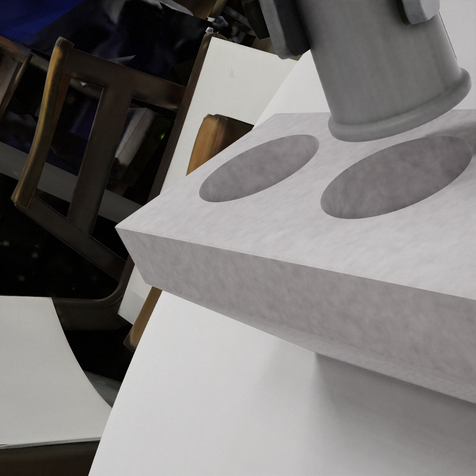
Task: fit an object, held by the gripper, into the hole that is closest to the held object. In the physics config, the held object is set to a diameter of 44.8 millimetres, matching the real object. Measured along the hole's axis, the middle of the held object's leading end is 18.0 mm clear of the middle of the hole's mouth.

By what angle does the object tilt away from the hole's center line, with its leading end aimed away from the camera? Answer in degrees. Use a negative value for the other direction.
0

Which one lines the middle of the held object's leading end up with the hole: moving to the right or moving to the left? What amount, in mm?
9.0 mm left

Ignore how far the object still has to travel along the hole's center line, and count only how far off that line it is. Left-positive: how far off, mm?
-9.0 mm

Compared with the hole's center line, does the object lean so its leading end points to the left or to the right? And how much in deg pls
1° left

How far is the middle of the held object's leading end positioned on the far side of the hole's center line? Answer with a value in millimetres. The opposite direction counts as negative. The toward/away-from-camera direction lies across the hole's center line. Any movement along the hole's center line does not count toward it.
+4.2

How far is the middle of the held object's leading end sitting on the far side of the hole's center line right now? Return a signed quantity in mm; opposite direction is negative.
+4.2

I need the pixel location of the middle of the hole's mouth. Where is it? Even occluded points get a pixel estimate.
(394, 175)

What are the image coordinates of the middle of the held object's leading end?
(400, 109)

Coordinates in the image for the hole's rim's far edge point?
(385, 148)

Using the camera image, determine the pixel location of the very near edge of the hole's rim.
(405, 207)

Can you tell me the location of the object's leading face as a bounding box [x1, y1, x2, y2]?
[332, 75, 473, 145]

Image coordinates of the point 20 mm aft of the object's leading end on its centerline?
(378, 49)

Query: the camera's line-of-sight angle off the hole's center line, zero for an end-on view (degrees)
67

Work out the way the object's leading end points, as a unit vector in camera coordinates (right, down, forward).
[0.39, 0.83, 0.39]

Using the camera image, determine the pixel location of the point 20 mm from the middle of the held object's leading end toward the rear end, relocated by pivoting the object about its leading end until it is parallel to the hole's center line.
(378, 49)

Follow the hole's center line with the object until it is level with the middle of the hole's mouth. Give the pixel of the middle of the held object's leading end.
(420, 160)
